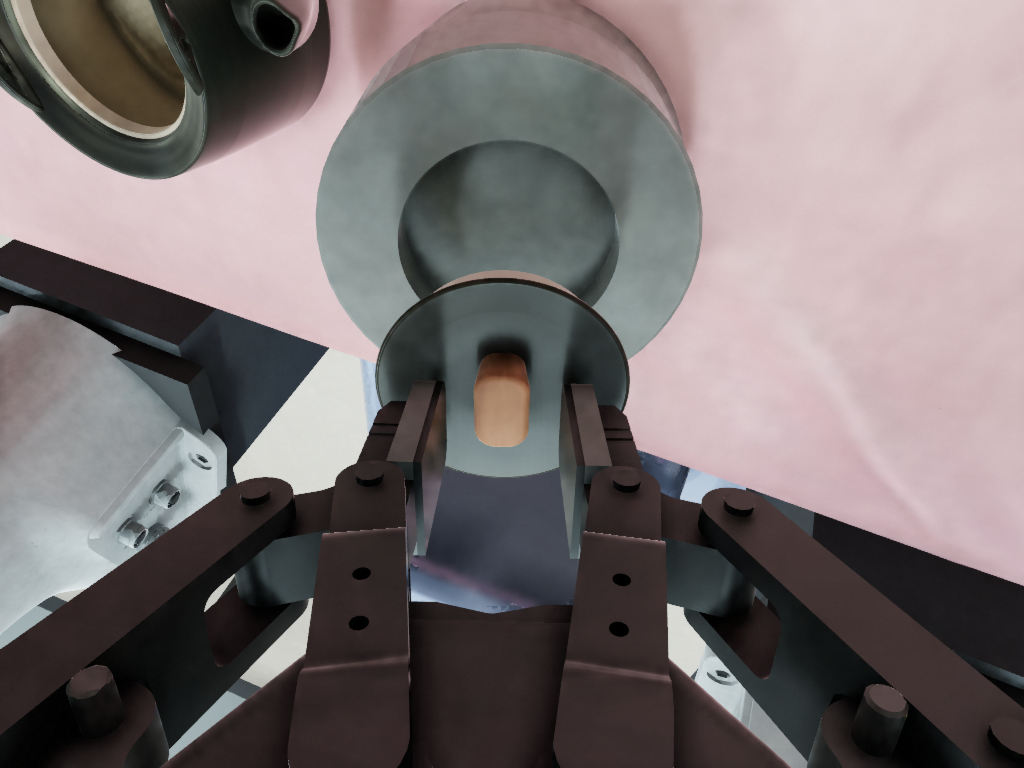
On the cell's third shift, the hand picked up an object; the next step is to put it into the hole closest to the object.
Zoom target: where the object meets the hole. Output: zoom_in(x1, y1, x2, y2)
zoom_in(260, 0, 790, 530)
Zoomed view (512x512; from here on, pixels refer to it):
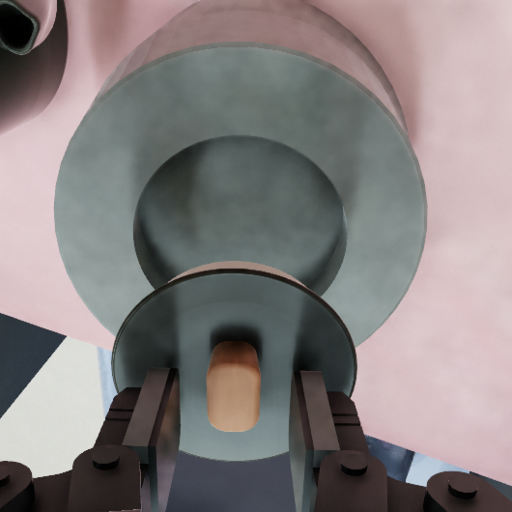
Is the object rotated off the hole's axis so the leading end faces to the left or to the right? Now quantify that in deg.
left, 1 deg
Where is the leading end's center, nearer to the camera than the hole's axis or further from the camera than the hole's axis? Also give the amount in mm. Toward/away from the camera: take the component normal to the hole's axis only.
further, 12.5 mm
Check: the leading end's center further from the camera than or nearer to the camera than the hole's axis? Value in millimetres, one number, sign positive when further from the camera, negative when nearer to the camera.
12.5
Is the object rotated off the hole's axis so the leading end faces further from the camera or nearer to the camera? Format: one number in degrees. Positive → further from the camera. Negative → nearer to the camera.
0
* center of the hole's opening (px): (239, 241)
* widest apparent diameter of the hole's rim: 214 px
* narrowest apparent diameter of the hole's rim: 193 px
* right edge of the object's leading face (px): (331, 348)
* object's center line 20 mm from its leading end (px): (233, 394)
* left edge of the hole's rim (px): (133, 235)
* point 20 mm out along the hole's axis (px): (238, 277)
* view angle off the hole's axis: 28 deg
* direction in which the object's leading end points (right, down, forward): [0.01, -0.63, 0.78]
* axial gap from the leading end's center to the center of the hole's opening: 32.4 mm
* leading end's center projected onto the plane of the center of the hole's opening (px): (238, 279)
